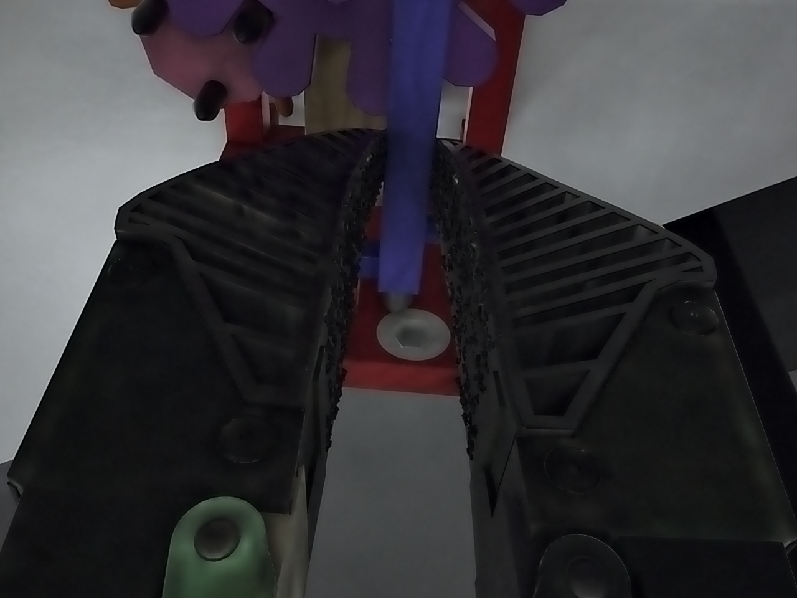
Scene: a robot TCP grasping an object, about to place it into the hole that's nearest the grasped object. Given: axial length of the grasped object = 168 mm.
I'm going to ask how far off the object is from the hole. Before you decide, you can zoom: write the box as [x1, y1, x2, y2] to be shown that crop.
[300, 170, 520, 390]
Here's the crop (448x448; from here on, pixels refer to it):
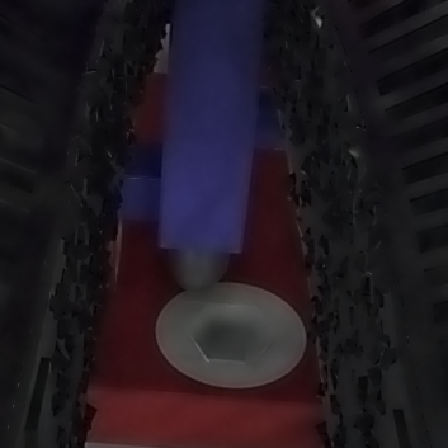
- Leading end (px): (196, 278)
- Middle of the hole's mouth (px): (230, 335)
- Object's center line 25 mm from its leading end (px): (212, 88)
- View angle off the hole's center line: 45.7°
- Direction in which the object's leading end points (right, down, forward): [-0.06, 0.68, 0.73]
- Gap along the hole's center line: 3.3 mm
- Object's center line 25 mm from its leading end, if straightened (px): (213, 72)
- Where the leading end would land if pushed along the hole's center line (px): (194, 302)
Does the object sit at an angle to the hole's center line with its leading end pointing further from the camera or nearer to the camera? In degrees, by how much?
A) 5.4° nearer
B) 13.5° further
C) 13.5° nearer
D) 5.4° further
D
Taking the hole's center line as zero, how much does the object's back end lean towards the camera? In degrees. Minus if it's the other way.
+5.4
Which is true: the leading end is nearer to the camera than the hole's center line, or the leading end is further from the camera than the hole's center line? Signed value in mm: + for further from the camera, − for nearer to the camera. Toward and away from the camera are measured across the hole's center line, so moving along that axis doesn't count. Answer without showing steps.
+4.3
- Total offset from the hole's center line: 5.8 mm
